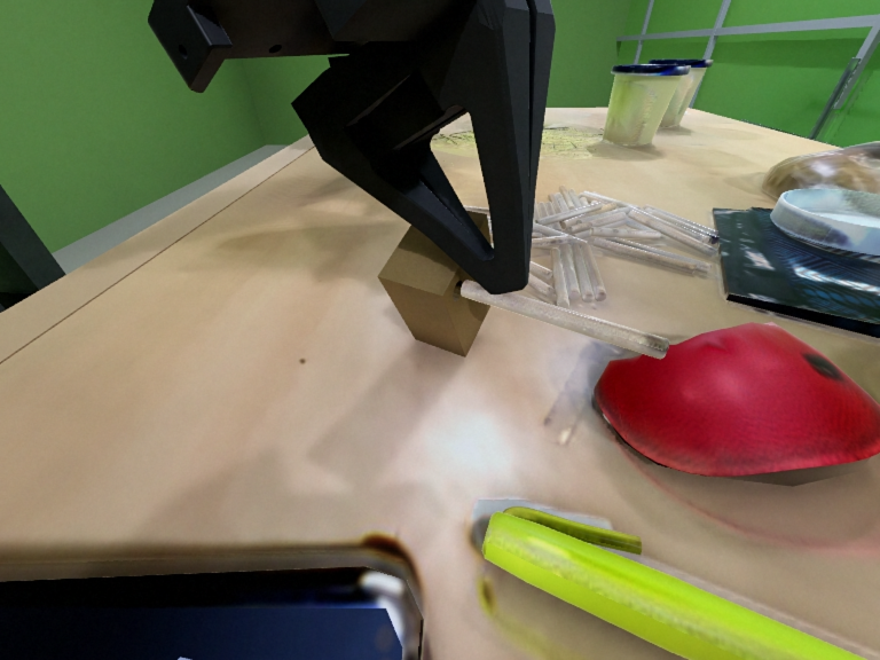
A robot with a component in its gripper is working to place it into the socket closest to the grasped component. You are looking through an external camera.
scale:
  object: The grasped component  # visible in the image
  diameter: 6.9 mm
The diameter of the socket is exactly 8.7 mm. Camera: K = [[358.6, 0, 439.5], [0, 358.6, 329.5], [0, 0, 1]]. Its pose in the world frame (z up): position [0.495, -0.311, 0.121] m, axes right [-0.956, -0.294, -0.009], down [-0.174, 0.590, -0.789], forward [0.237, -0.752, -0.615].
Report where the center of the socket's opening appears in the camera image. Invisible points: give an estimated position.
[457, 290]
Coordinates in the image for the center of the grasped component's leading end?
[463, 287]
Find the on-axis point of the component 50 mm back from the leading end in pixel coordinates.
[594, 327]
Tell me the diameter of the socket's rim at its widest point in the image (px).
21 px
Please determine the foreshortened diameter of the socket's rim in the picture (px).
8 px
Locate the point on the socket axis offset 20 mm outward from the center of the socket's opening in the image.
[504, 304]
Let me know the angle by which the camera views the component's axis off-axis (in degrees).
69°
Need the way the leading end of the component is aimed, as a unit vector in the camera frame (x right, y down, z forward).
[-0.87, -0.32, 0.38]
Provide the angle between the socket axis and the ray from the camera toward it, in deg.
68°
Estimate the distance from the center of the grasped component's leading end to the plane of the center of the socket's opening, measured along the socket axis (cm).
0.28 cm
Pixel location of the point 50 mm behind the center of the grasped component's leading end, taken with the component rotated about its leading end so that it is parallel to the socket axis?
[595, 324]
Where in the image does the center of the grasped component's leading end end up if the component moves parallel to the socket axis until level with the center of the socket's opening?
[457, 285]
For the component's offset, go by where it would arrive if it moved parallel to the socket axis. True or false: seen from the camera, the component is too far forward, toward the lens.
True
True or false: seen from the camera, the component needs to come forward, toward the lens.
False
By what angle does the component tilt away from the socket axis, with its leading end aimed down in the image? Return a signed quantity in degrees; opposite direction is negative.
-1
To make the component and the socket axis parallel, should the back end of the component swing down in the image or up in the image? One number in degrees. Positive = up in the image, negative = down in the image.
+1
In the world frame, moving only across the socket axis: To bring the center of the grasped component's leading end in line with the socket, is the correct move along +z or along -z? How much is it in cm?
-z, 0.26 cm
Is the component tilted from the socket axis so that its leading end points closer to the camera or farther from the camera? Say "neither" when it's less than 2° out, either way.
neither
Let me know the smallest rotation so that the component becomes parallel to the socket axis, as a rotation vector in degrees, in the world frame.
[0, 1, 0]
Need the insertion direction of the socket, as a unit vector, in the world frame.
[0.98, -0.22, 0.00]
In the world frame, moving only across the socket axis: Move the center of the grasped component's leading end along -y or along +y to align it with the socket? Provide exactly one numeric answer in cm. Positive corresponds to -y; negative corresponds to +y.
+0.05
